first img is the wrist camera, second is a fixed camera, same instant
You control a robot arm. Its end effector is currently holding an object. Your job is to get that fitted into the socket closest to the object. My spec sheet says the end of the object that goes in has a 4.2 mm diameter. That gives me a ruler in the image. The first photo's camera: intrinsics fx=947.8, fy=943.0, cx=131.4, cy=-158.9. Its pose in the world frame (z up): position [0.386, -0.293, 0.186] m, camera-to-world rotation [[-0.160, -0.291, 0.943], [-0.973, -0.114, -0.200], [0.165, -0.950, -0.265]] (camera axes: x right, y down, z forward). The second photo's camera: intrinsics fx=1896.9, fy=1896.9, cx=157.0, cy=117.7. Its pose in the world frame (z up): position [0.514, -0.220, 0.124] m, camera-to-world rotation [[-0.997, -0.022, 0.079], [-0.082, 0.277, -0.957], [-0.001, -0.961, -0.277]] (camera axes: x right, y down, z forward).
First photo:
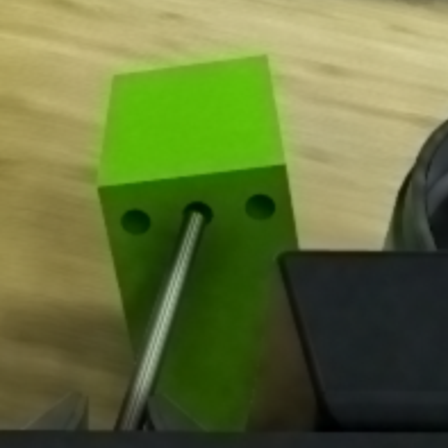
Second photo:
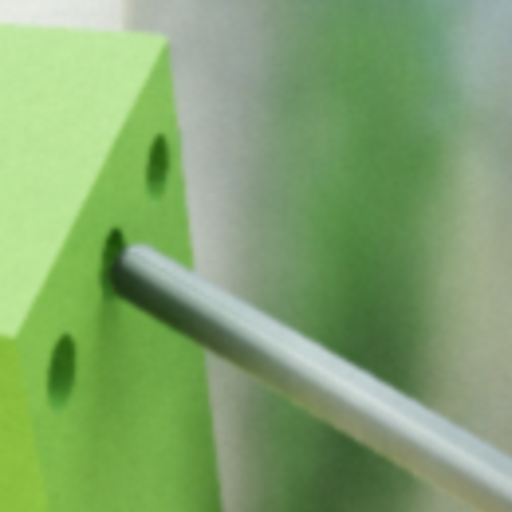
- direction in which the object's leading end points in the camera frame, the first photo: [0.32, -0.51, 0.80]
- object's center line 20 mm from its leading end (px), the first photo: (164, 315)
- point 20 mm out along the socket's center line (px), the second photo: (388, 295)
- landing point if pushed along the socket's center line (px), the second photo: (111, 262)
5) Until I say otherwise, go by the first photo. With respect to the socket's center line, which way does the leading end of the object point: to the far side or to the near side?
near side
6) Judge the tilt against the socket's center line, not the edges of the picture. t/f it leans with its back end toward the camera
false
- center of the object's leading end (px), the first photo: (196, 215)
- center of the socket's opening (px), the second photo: (112, 265)
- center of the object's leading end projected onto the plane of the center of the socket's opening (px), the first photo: (196, 213)
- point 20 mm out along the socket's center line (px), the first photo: (199, 292)
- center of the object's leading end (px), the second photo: (120, 263)
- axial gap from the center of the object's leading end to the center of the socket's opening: 0.7 mm
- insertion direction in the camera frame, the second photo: [-0.95, -0.08, 0.29]
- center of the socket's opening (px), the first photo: (197, 214)
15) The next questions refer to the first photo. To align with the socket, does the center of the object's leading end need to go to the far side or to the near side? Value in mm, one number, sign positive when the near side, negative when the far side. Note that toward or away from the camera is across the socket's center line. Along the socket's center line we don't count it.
-0.3
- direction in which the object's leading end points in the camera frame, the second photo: [-0.82, -0.45, 0.37]
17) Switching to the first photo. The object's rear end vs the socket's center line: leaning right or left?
left
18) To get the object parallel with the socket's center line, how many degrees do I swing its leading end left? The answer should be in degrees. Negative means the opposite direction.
16
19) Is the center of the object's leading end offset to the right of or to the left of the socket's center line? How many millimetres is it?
0.3 mm left
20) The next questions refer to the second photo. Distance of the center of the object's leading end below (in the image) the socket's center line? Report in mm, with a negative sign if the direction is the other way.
-0.1
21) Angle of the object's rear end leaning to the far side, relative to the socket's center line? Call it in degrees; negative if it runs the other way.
-5
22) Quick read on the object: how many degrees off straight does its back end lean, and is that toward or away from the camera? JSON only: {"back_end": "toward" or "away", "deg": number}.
{"back_end": "toward", "deg": 5}
